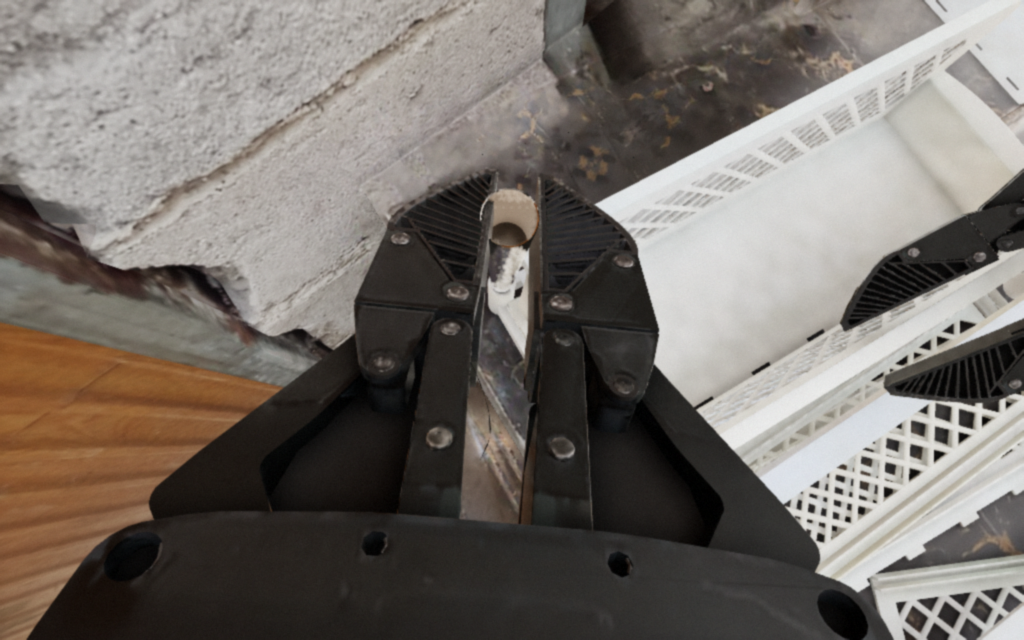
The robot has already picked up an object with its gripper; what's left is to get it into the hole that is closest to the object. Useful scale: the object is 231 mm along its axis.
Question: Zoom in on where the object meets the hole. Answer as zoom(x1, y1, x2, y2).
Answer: zoom(460, 220, 560, 320)
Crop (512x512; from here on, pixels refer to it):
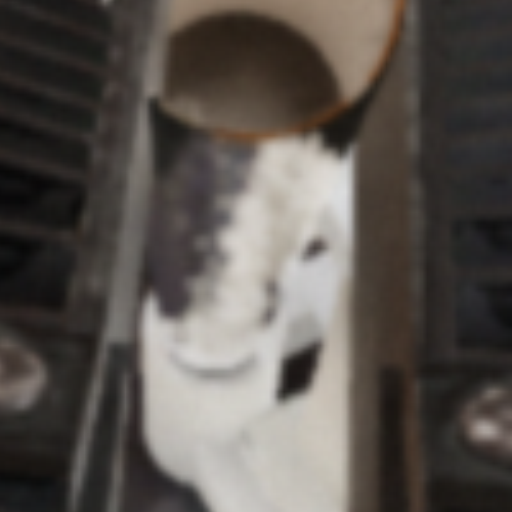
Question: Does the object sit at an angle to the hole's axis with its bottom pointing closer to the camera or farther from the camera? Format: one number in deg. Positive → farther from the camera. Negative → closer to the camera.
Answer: 14.4
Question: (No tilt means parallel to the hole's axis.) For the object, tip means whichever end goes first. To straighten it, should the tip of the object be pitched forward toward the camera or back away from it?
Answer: The tip should be pitched forward toward the camera.
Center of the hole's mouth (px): [213, 324]
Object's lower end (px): [214, 313]
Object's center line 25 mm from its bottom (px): [216, 300]
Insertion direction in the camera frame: [-0.04, 0.24, 0.97]
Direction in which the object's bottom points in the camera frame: [-0.03, -0.01, 1.00]
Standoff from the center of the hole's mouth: 3.6 mm
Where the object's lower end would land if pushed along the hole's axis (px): [214, 321]
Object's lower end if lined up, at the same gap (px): [213, 316]
